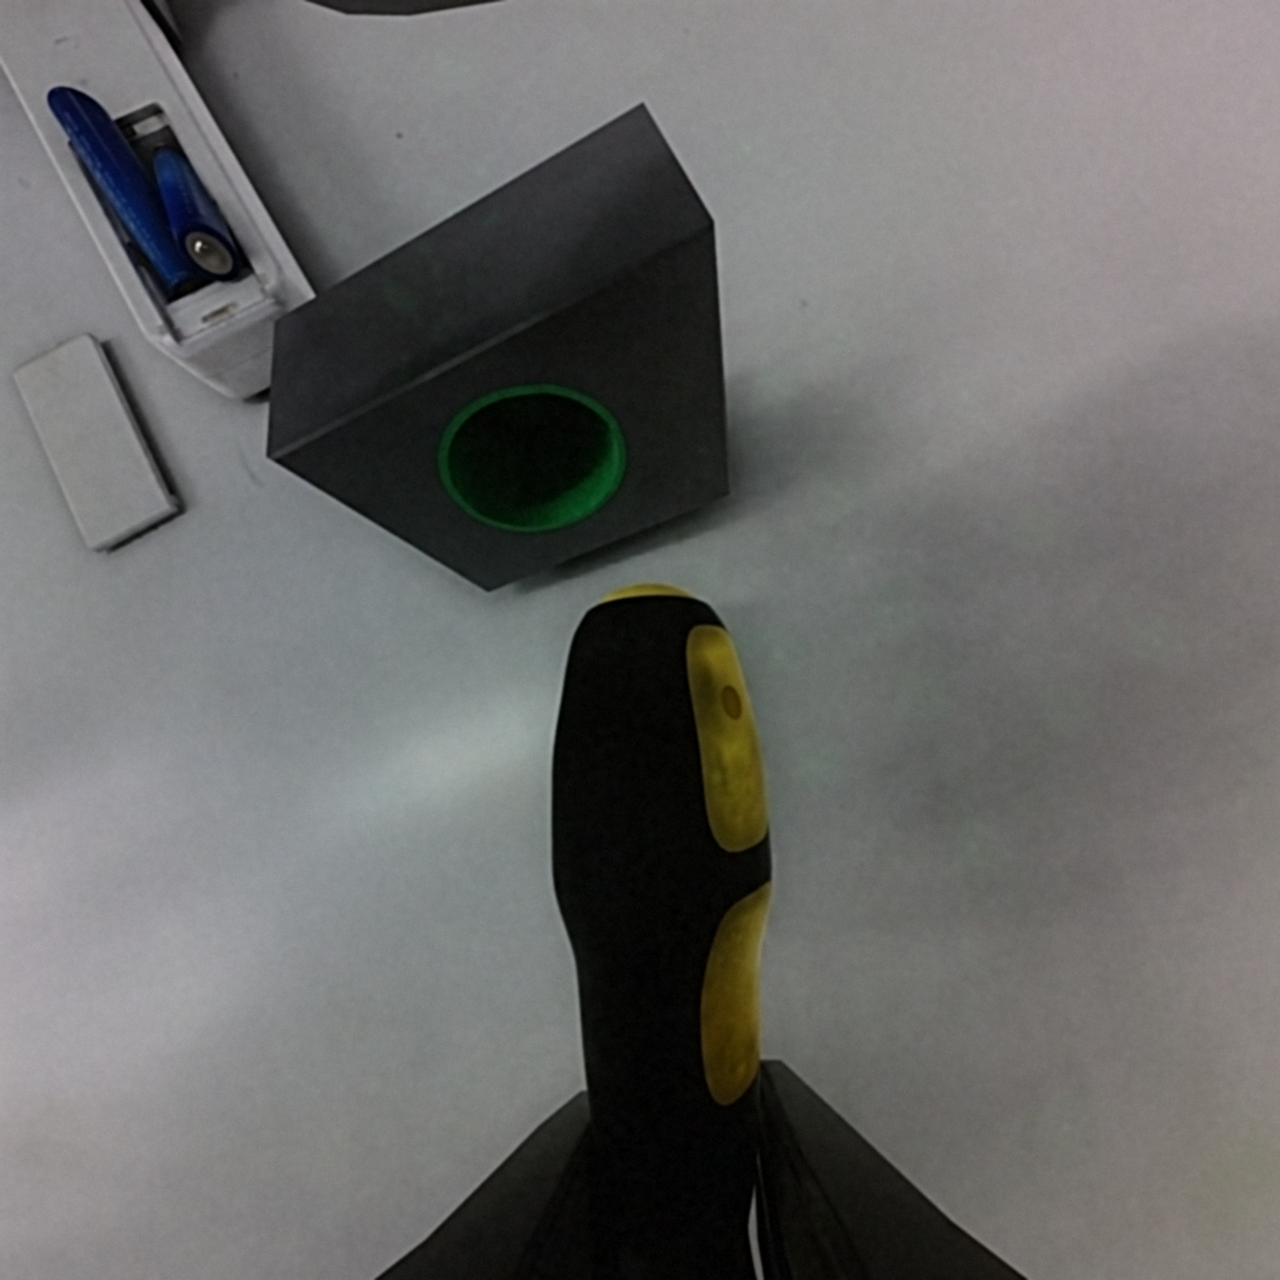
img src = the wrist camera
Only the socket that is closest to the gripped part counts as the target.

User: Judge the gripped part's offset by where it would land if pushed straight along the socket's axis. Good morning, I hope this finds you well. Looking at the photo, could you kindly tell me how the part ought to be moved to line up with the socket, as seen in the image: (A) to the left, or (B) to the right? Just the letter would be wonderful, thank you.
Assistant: A
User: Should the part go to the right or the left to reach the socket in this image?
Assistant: The left
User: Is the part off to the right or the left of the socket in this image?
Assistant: The right
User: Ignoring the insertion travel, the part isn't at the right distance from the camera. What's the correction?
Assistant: Move it farther from the camera.
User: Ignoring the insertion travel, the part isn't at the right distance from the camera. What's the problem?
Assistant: It's too close to the camera.
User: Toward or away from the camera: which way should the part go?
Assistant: Away from the camera
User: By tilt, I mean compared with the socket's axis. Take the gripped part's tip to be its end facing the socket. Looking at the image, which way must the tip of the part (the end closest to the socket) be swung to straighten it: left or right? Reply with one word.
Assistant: left
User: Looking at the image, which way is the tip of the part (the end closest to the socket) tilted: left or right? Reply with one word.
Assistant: right
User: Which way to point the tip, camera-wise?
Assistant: Away from the camera.
